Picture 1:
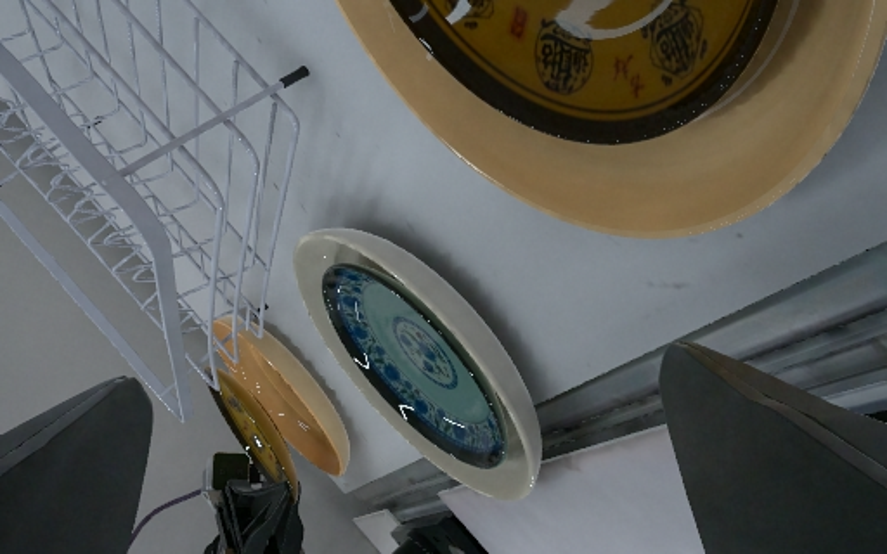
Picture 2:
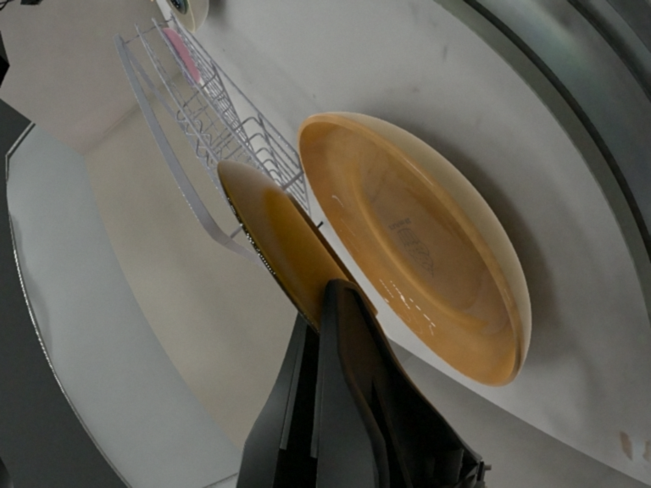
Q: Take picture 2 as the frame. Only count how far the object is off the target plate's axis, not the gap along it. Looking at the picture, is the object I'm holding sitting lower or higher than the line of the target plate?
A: higher
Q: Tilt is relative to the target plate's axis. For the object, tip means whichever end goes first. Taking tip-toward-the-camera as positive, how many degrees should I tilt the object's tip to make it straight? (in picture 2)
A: -6.6 degrees
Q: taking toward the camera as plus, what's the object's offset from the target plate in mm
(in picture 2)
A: +15.1 mm
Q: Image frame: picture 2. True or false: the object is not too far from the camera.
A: True
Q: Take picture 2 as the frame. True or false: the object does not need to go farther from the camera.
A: False
